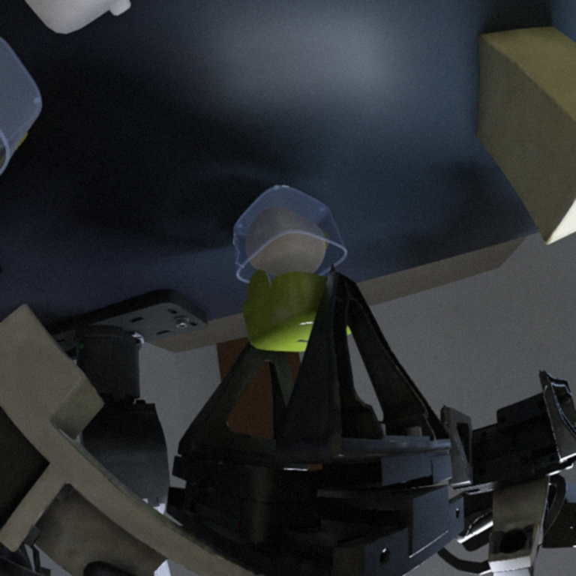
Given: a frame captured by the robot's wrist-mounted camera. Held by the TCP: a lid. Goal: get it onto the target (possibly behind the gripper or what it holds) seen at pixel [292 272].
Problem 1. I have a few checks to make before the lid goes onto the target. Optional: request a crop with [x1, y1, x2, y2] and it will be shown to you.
[220, 250, 340, 370]
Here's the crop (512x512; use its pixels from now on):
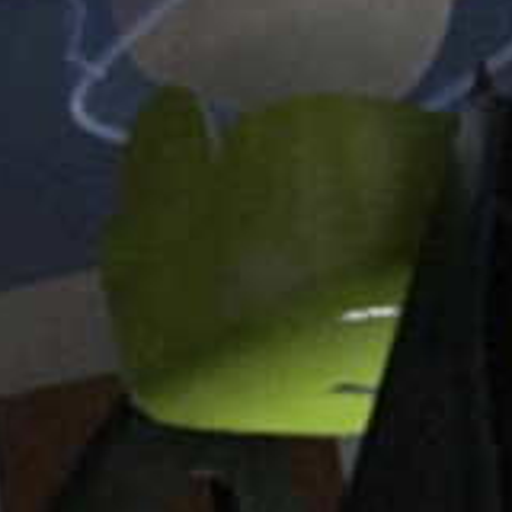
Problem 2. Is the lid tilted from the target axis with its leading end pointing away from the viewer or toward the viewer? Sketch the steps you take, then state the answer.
Leading end at [318, 133]
30 mm back along its center line: [366, 383]
If it were straight, that would be at [375, 384]
The difference has a component of 1.9 px toward the viewer
At about 2.24 px/mm, that's 1.9 / 2.24 = 0.8 mm
Its tail end leans asin(0.8 / 30) = 2° that way, so its leading end points away from the viewer
So: Away
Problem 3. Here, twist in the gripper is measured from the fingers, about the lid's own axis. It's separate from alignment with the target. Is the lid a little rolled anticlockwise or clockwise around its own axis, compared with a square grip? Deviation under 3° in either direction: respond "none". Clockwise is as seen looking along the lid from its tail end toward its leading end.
none
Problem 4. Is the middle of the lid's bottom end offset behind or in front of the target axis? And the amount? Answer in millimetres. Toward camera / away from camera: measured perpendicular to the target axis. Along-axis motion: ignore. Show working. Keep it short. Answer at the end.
Leading end at [318, 133], target at [310, 97]
Gap along the axis ≈ 2.8 mm
Pushed straight on, it lands at [313, 112]
Its miss has a component of 15.5 px away from the viewer
Scale that way ≈ 4.02 px/mm
Offset = 15.5 / 4.02 = 3.9 mm
So: Behind, 3.9 mm
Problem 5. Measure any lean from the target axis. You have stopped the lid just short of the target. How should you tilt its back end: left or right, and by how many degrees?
Right, 2°
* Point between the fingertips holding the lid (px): [350, 241]
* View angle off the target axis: 62°
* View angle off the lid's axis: 62°
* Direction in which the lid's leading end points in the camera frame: [-0.16, -0.88, 0.44]
